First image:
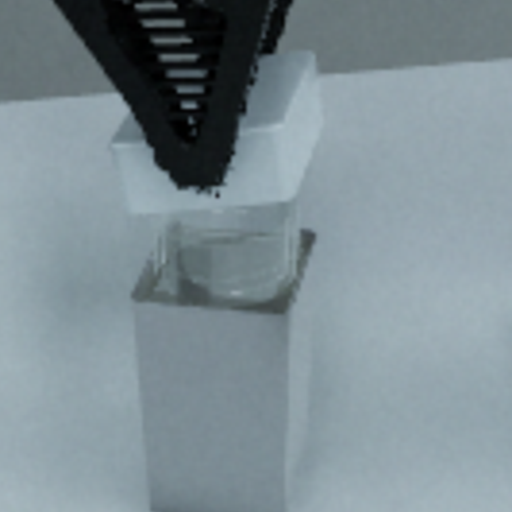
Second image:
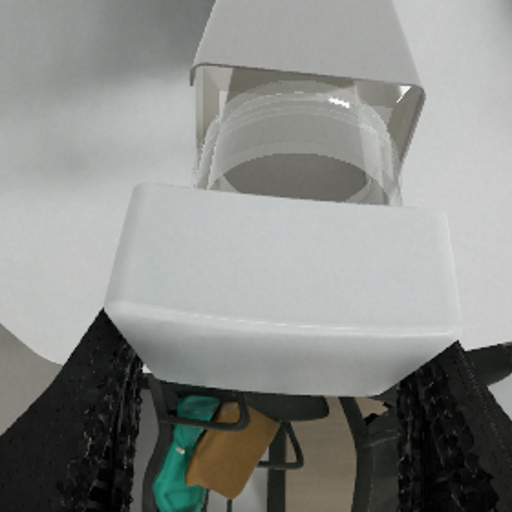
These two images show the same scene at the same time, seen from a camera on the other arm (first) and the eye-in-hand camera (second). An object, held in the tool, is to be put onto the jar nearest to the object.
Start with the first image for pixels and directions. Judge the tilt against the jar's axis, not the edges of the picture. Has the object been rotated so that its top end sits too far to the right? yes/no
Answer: no
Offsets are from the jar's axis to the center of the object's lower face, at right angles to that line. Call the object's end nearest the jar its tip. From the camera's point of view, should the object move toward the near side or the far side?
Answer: Toward the near side.
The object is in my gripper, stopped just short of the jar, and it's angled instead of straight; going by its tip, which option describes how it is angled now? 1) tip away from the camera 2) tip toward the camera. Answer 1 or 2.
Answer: 2
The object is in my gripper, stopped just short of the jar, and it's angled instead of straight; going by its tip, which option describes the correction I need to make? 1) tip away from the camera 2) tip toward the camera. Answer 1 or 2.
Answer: 1
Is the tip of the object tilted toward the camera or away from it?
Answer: toward
